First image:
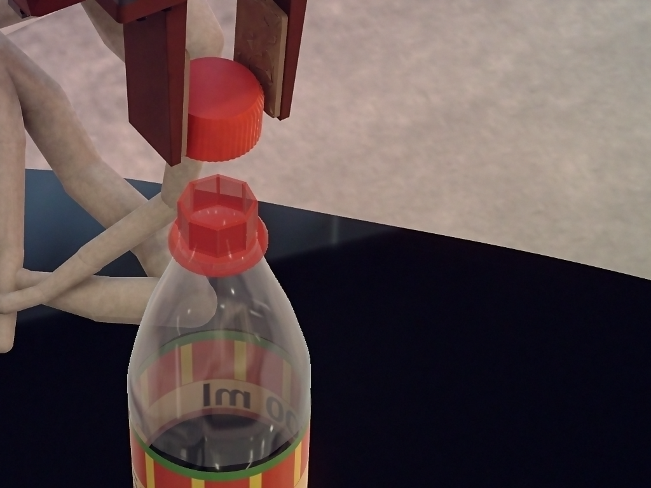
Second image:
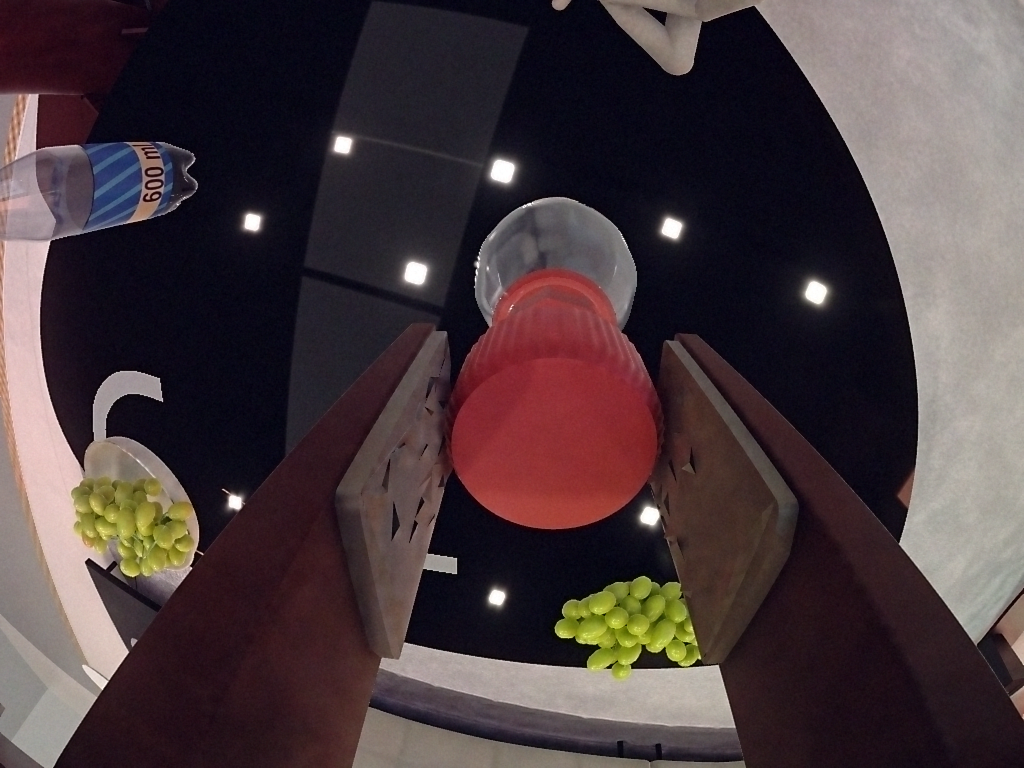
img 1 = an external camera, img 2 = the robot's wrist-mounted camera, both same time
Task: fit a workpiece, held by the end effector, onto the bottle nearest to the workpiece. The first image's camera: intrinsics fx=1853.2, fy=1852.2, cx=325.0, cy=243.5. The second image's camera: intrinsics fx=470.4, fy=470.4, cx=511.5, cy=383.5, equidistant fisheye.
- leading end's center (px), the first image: (211, 126)
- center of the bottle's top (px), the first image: (217, 201)
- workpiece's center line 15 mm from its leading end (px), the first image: (213, 90)
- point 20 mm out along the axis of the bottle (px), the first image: (217, 155)
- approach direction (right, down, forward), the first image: [-0.03, 0.70, 0.72]
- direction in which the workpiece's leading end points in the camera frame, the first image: [-0.08, 0.68, 0.73]
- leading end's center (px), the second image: (553, 396)
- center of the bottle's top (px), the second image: (553, 353)
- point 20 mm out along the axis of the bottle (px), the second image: (552, 390)
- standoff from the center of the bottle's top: 2.92 cm
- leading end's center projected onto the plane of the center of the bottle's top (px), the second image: (554, 339)
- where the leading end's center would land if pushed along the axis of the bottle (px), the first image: (212, 196)
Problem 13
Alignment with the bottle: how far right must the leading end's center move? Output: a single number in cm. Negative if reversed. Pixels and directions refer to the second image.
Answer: -0.01
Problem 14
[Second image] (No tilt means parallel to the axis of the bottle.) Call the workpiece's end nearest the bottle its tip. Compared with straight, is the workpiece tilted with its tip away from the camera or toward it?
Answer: It's tilted with its tip toward the camera.
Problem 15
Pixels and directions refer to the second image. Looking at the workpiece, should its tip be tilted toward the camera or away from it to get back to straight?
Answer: away
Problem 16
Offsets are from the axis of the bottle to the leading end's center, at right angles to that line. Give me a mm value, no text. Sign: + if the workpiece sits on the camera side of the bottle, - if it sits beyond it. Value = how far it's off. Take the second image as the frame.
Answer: 3.1
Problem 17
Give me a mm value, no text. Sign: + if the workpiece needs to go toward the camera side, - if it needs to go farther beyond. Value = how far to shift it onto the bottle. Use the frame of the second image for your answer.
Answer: -3.1
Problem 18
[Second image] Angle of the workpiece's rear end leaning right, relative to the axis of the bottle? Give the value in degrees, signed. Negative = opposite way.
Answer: 1
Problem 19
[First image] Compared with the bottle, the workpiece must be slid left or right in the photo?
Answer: Right
